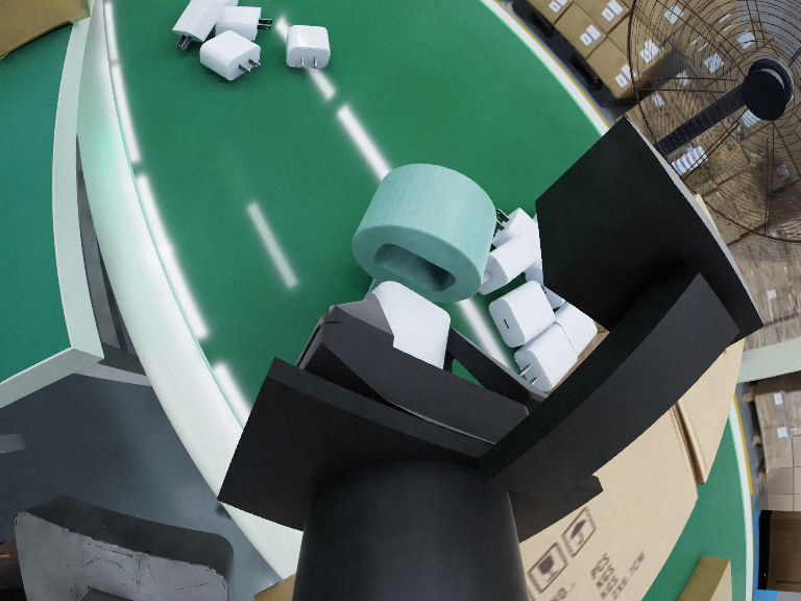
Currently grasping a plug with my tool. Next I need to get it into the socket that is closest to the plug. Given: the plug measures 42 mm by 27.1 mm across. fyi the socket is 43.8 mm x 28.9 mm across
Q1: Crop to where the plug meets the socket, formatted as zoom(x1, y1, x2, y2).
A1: zoom(320, 240, 490, 410)
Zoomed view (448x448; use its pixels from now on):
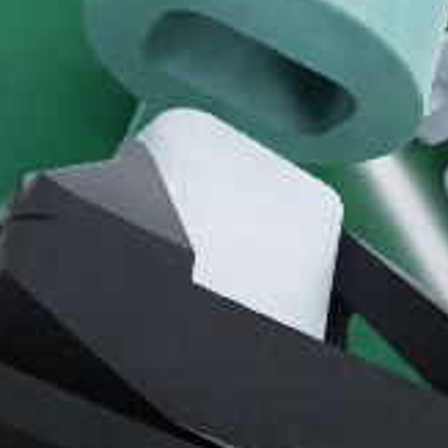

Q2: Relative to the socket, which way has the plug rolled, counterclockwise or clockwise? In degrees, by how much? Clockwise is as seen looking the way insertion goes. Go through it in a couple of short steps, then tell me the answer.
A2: Across its leading end, its midline runs from (141, 128) to (317, 230)
Matched to the socket, that would run from (135, 135) to (325, 225)
So it's rolled about 7° clockwise
Final answer: clockwise, 7 deg

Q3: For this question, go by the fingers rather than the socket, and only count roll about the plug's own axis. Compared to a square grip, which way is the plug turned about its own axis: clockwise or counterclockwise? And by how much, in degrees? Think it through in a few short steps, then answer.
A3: Across its leading end, its midline runs from (141, 128) to (317, 230)
Square in the fingers, that would run from (137, 133) to (323, 227)
So it's rolled about 5° clockwise
Final answer: clockwise, 5 deg

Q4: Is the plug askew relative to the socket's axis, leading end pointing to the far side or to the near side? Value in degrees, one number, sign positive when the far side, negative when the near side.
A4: +16

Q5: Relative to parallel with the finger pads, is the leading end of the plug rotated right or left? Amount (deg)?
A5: 0 deg

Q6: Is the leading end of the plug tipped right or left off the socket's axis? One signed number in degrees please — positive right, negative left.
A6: -5

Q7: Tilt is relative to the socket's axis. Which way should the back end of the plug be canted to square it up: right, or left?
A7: It should be canted left.

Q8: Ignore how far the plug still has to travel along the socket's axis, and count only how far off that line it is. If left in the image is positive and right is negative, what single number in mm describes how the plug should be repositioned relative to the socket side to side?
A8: +4.4 mm

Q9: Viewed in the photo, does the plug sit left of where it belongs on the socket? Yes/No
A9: No

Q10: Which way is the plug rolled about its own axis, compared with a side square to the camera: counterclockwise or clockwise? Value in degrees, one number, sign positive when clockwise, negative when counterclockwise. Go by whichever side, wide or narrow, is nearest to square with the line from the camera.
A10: +26

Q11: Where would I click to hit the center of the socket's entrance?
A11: (247, 77)

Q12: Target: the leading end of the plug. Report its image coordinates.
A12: (233, 181)

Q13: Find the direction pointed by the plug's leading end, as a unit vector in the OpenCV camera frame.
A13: [0.20, -0.75, 0.63]

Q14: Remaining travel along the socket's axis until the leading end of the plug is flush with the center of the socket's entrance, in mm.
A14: 21.5 mm

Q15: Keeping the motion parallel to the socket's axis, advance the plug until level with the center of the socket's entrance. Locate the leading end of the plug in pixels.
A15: (266, 88)

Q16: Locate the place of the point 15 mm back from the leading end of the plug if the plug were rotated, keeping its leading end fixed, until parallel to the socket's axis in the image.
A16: (207, 251)
